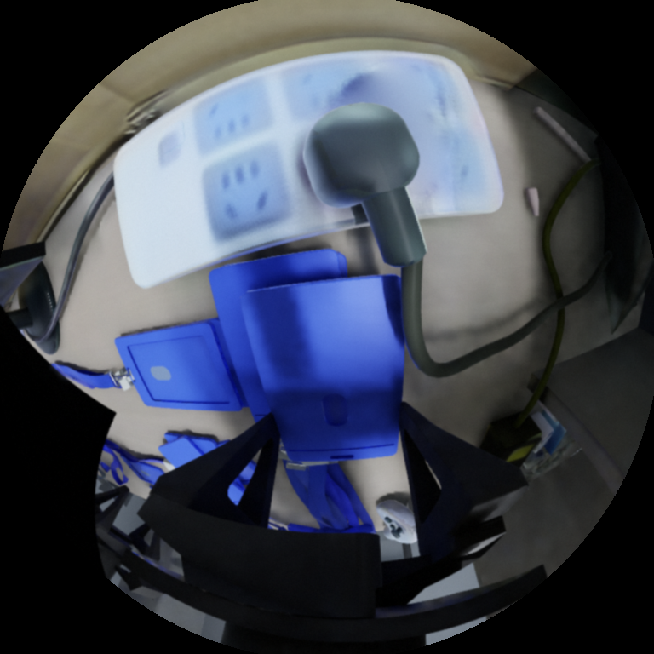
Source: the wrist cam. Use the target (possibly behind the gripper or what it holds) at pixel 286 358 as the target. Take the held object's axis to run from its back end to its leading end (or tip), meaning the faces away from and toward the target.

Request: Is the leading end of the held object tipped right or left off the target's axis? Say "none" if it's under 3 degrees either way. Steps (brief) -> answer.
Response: Leading end at (333, 390)
10 mm back along its center line: (332, 403)
If it were straight, that would be at (333, 403)
The difference has a component of 0.3 px left
At about 2.13 px/mm, that's 0.3 / 2.13 = 0.1 mm
Its back end leans asin(0.1 / 10) = 1° that way, so its leading end points right
Answer: none

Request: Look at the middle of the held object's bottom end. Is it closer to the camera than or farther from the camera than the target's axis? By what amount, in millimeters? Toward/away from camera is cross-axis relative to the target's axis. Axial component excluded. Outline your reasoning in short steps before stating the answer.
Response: Leading end at (333, 390), target at (286, 358)
Gap along the axis ≈ 16.9 mm
Pushed straight on, it lands at (333, 372)
Its miss has a component of 5.3 px farther from the camera
Scale that way ≈ 1.51 px/mm
Offset = 5.3 / 1.51 = 3.5 mm
Answer: Farther, 3.5 mm

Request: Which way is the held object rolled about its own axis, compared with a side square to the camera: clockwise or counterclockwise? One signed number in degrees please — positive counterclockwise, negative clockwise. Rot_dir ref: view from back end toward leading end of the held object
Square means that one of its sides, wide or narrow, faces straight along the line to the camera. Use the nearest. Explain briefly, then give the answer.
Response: Across its leading end, its midline runs from (268, 393) to (401, 383)
Square to the camera, that would run from (266, 386) to (400, 391)
So it's rolled about 8° counterclockwise
Answer: 8

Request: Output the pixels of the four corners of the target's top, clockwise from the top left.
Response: (205, 270), (338, 246), (355, 424), (256, 427)

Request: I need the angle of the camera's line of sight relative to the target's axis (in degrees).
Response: 32 degrees

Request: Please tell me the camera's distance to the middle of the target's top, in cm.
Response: 12.9 cm
